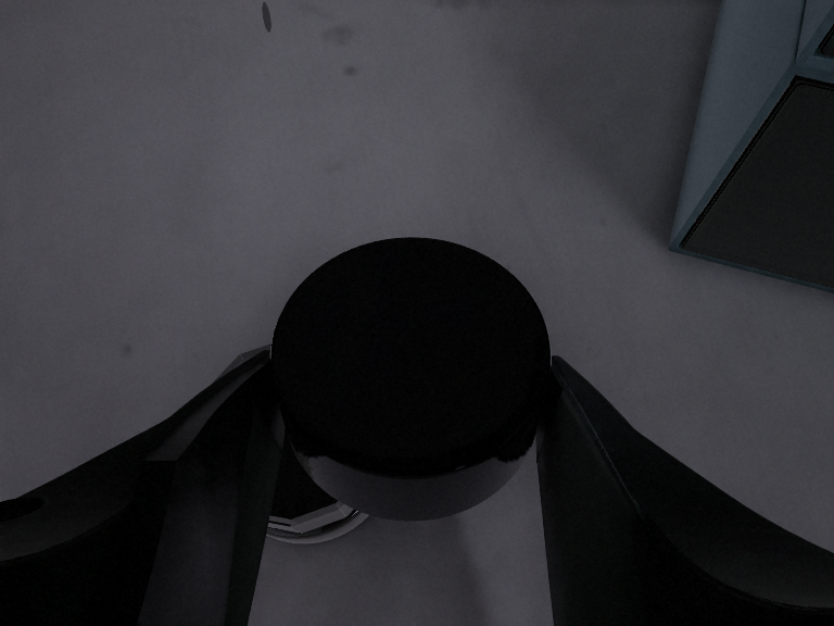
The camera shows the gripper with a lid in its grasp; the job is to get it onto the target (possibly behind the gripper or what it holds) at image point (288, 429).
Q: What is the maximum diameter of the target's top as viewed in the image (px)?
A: 191 px
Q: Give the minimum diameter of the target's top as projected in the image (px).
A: 179 px
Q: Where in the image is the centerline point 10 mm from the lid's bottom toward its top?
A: (411, 369)
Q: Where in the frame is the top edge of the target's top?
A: (292, 339)
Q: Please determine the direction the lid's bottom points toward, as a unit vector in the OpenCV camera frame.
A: [0.00, 0.56, 0.83]
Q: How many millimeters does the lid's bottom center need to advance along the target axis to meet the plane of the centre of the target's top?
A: Hard to tell when looking along the axis: roughly 14 to 33 mm. A look from the side would settle it.
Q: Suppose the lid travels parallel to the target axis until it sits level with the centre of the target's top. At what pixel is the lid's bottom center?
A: (414, 428)
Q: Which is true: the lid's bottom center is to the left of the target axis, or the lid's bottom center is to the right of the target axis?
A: Right
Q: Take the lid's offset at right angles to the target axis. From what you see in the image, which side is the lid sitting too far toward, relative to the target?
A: The right
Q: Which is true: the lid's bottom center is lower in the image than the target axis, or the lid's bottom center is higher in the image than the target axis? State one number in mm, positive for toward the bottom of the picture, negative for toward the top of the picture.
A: -0.1
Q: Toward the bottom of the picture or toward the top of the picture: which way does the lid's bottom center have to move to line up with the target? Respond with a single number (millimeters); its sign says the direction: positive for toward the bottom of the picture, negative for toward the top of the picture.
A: 0.1
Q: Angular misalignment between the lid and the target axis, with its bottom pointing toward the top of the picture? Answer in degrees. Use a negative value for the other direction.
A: -15
